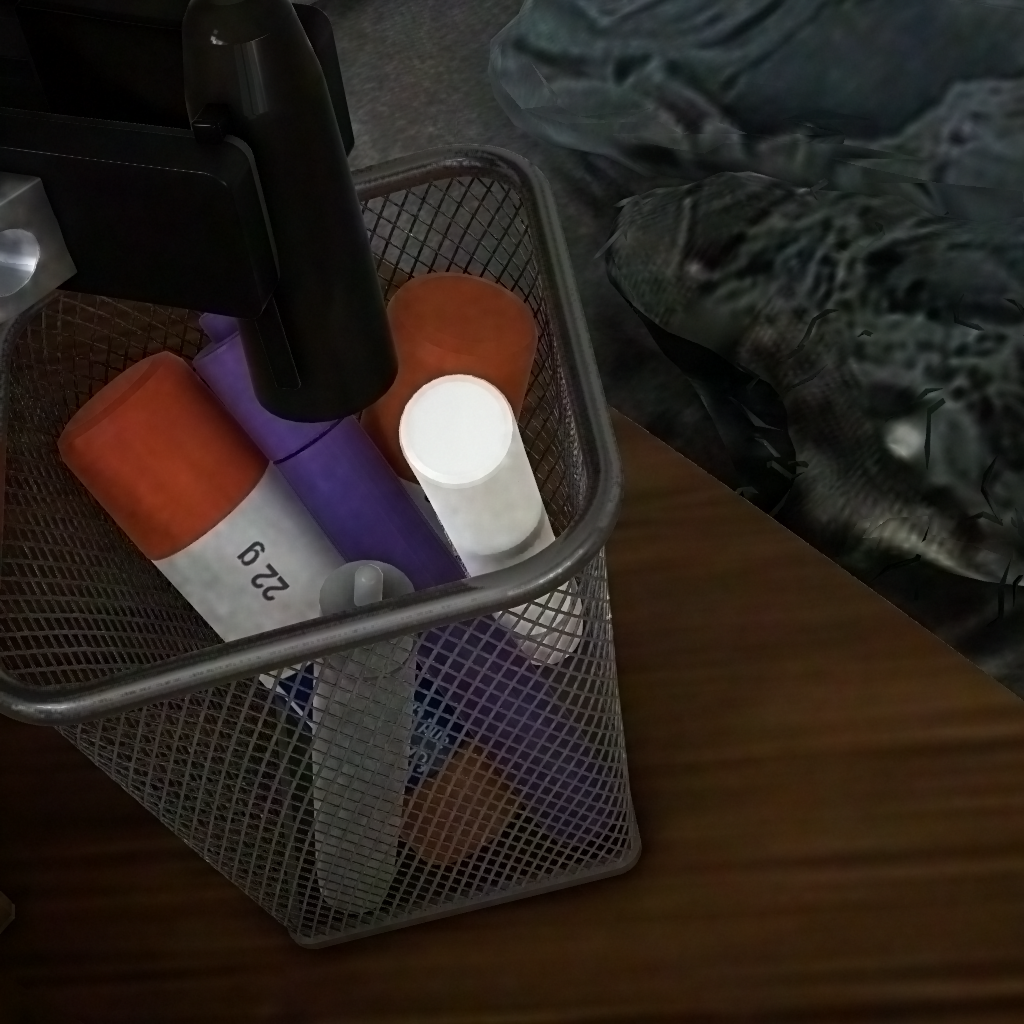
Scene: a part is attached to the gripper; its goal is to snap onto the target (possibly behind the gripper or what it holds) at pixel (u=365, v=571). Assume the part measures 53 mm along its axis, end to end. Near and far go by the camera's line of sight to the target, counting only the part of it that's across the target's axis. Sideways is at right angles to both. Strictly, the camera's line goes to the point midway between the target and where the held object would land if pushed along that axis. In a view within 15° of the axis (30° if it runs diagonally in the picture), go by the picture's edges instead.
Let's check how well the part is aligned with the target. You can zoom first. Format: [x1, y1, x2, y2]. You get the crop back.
[60, 170, 600, 710]
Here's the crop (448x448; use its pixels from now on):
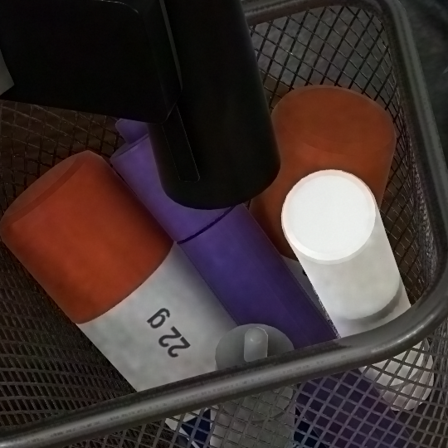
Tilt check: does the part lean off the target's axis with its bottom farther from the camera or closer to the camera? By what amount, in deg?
closer, 3 deg
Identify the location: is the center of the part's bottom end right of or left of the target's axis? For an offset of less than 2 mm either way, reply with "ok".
right
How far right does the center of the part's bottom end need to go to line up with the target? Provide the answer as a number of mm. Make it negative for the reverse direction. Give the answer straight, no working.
-6.7
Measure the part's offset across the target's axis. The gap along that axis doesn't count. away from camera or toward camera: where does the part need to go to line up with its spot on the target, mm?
away from camera, 4.4 mm
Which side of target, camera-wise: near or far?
Near.
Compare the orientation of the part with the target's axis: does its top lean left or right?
right
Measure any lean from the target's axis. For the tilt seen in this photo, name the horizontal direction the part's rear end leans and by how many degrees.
Right, 9°
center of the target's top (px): (253, 332)
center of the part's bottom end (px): (221, 170)
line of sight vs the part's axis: 53 deg
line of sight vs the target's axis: 43 deg
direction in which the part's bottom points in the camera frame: [0.13, 0.72, 0.68]
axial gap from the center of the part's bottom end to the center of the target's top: 40.1 mm
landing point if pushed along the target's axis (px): (296, 332)
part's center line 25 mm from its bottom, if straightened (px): (163, 47)
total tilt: 9 deg
